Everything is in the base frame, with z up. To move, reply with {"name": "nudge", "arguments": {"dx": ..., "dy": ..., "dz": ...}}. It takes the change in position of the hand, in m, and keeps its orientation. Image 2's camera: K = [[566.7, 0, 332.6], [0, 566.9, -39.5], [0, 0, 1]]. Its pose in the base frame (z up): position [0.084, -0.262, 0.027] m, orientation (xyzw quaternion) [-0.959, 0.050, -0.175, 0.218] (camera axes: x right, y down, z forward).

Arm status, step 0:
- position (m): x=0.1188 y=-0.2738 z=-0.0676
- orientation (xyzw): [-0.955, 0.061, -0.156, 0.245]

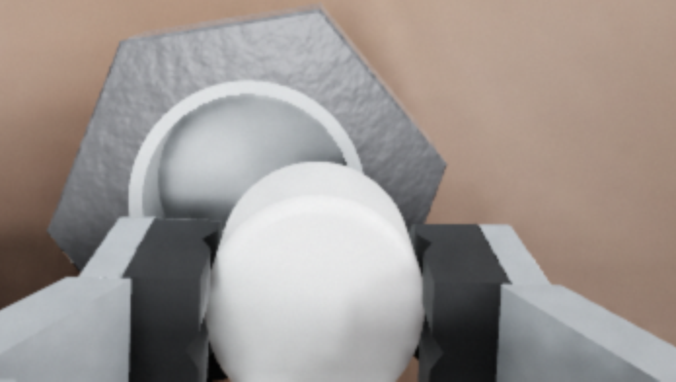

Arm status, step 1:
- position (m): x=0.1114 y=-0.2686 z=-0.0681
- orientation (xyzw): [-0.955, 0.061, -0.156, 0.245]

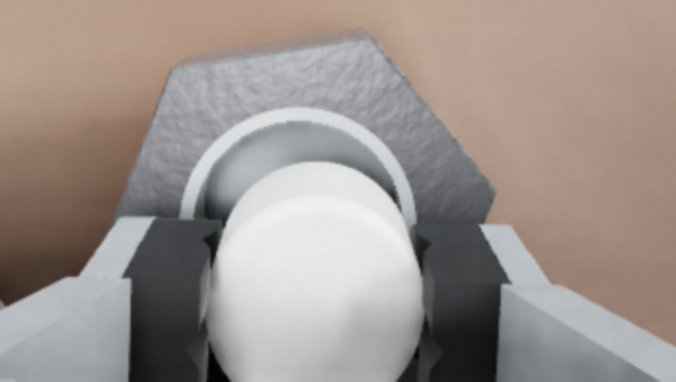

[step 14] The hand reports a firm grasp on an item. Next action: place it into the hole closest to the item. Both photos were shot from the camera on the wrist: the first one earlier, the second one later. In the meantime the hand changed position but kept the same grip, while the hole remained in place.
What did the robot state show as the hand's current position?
x=0.1114 y=-0.2686 z=-0.0681

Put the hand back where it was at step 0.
{"name": "nudge", "arguments": {"dx": 0.0074, "dy": -0.0052, "dz": 0.0005}}

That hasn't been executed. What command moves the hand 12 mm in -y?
{"name": "nudge", "arguments": {"dx": 0.0000, "dy": -0.0120, "dz": 0.0000}}
